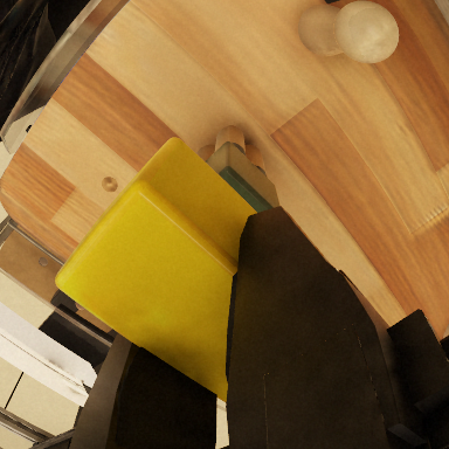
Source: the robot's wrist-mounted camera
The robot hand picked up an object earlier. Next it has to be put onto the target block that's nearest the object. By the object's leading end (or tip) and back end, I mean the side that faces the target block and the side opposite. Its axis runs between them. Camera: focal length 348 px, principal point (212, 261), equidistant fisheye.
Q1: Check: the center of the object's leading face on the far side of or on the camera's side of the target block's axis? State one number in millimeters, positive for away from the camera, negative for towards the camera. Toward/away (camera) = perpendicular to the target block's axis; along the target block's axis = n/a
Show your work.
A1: Leading end at (227, 257), target block at (227, 221)
Gap along the axis ≈ 32.4 mm
Pushed straight on, it lands at (228, 198)
Its miss has a component of 22.7 px towards the camera
Scale that way ≈ 2.61 px/mm
Offset = 22.7 / 2.61 = 8.7 mm
Answer: -8.7
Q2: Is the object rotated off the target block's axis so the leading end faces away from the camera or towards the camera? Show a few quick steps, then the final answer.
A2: If it were straight, the object would be seen about 37° from end-on
It's seen about 34° from end-on
Its back end leans 37 - 34 = 3° towards the camera, so its leading end points away from the camera
Answer: away
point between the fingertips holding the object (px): (225, 298)
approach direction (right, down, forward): [0.04, -0.61, 0.79]
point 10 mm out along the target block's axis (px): (226, 237)
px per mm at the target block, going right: 2.9
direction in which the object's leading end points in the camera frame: [0.10, -0.56, 0.82]
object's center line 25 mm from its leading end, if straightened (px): (226, 333)
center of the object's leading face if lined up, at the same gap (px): (225, 283)
